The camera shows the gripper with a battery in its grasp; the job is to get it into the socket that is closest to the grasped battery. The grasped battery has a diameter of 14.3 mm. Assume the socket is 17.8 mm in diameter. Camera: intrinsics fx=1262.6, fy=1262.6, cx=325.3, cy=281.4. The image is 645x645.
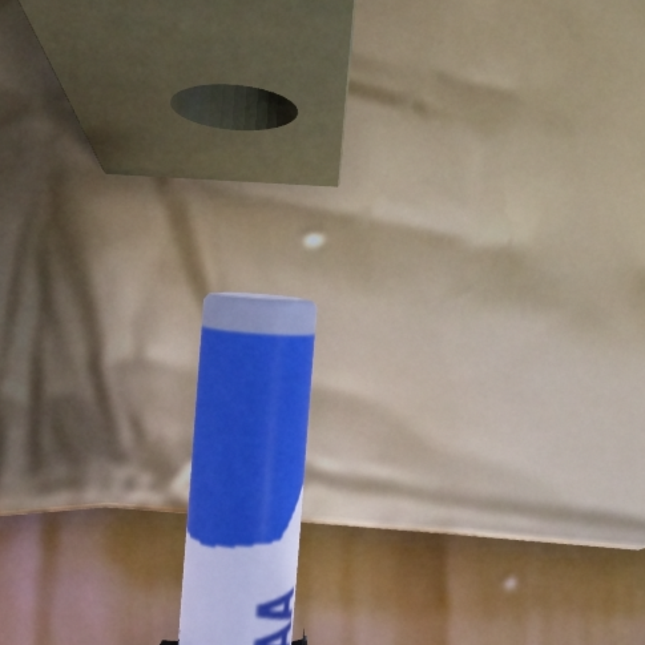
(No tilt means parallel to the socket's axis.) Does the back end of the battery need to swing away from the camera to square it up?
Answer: No
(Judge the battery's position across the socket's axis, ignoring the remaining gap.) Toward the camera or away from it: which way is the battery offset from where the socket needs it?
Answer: Toward
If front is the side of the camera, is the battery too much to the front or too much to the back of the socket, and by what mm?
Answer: Too much to the front, 10.6 mm.
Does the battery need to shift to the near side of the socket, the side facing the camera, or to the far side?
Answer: far
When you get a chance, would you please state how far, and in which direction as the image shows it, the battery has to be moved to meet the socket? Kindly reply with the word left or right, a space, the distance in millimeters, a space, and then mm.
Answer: left 5.3 mm
